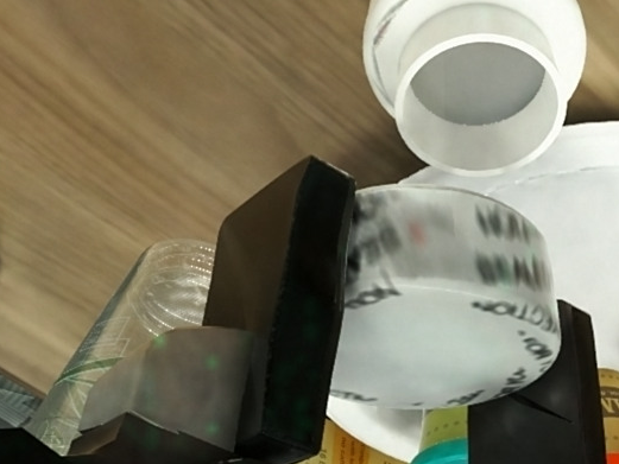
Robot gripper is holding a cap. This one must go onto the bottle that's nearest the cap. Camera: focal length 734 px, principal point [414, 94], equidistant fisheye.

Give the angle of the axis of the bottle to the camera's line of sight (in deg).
33.9
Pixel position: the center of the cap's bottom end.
[416, 260]
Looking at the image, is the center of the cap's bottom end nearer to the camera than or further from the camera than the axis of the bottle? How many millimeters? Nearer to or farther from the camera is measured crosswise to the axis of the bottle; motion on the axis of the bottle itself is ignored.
3.1 mm further
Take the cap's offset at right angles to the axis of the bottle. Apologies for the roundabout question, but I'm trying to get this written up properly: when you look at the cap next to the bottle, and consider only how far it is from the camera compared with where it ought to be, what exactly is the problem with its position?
It's too far from the camera
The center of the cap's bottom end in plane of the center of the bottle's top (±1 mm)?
no
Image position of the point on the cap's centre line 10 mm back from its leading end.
[415, 320]
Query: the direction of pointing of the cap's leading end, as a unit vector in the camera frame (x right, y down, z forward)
[0.01, -0.70, 0.72]
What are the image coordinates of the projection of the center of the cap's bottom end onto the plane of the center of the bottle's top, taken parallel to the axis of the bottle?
[420, 126]
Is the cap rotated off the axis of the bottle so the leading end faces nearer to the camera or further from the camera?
nearer
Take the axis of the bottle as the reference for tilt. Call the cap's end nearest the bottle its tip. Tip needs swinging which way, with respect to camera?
Away from the camera.
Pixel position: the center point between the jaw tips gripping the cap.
[421, 254]
